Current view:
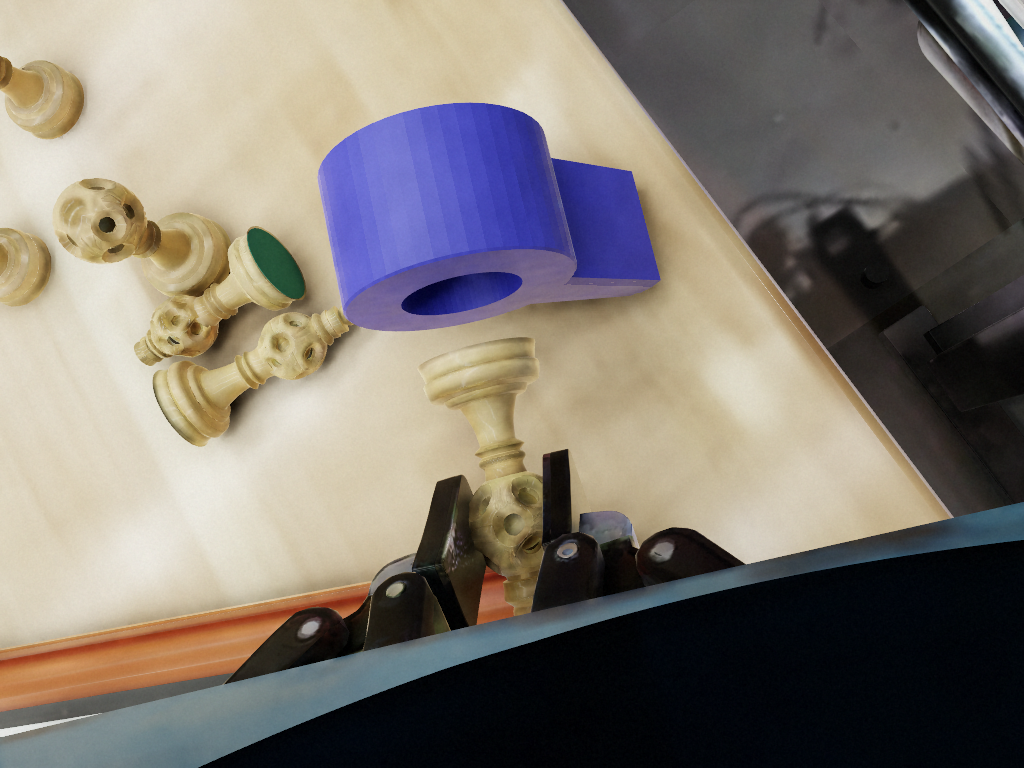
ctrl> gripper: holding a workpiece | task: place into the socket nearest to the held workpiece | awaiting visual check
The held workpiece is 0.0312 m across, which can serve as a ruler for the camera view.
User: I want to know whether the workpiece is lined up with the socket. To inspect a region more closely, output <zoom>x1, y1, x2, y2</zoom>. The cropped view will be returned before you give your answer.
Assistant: <zoom>260, 170, 800, 710</zoom>
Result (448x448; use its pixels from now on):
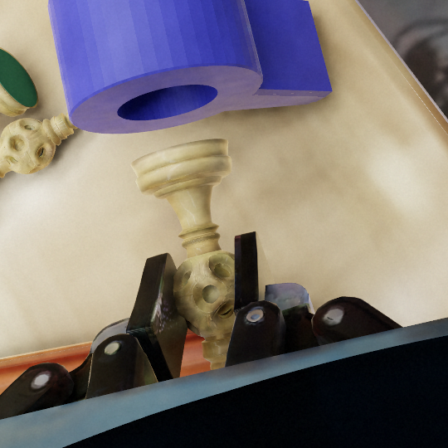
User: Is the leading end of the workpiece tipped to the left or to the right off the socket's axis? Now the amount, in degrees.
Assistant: left, 1°
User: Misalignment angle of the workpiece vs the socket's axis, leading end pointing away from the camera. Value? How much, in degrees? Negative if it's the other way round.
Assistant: -2
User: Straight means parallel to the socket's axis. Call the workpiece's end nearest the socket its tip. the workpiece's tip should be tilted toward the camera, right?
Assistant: no
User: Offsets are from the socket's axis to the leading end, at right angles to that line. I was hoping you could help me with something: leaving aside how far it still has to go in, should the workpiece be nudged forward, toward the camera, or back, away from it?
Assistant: forward
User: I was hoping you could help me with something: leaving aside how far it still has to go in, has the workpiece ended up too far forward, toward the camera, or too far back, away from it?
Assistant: back
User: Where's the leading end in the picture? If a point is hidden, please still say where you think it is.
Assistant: (179, 154)
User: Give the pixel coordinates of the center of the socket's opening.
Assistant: (167, 103)
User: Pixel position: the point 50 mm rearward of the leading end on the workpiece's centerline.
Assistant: (218, 312)
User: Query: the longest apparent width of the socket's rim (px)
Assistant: 102 px
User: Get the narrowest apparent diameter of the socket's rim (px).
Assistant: 29 px
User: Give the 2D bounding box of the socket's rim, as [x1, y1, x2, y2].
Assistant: [117, 84, 217, 120]
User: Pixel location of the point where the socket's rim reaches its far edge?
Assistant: (170, 116)
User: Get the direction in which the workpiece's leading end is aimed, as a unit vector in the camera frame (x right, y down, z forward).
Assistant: [-0.24, -0.96, 0.13]
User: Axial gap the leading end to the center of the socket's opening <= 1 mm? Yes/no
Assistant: no
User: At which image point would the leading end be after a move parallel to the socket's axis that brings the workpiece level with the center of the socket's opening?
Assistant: (168, 105)
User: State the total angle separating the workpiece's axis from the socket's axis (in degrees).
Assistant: 2°
